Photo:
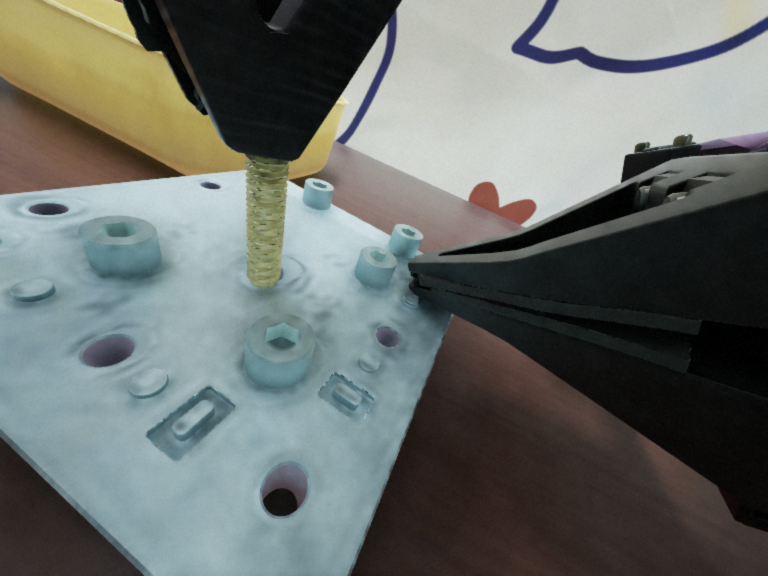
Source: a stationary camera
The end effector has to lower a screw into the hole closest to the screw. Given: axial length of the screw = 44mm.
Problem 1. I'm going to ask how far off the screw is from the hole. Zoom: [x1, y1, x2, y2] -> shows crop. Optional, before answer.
[160, 180, 340, 360]
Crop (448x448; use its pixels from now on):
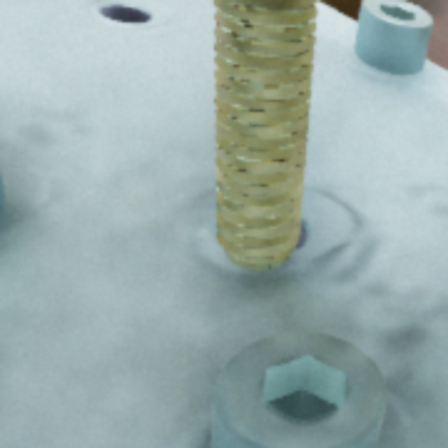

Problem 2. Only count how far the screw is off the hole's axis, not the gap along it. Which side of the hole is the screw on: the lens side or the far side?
the lens side

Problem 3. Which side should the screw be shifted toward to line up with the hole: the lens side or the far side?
the far side

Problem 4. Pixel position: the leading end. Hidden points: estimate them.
(260, 253)

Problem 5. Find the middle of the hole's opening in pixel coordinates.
(270, 229)

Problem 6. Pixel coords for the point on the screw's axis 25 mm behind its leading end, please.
(268, 22)

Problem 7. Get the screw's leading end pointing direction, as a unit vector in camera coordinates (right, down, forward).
[-0.29, 0.75, 0.59]

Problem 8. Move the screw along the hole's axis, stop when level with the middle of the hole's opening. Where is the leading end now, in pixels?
(259, 264)

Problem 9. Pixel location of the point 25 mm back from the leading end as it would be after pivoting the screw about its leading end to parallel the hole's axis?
(280, 24)
